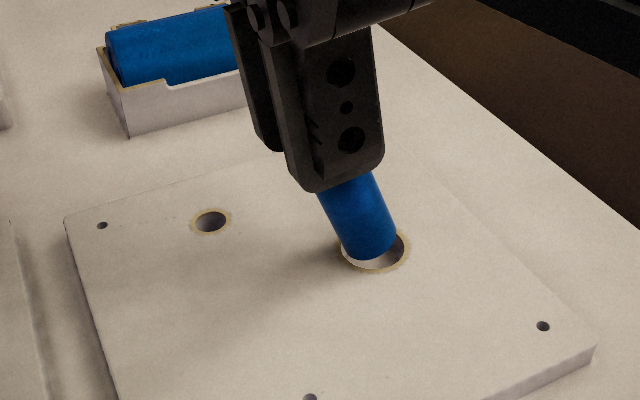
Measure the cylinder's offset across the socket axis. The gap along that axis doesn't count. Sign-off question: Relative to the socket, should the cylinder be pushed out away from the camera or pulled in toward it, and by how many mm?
Out away from the camera, 2.3 mm
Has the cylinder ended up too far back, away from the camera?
No
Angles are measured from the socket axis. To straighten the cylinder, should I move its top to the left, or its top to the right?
Top to the right
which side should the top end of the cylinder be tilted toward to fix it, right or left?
right
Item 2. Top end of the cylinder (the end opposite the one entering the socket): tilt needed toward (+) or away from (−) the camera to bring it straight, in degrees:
-6°
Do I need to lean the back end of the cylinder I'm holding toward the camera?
No.
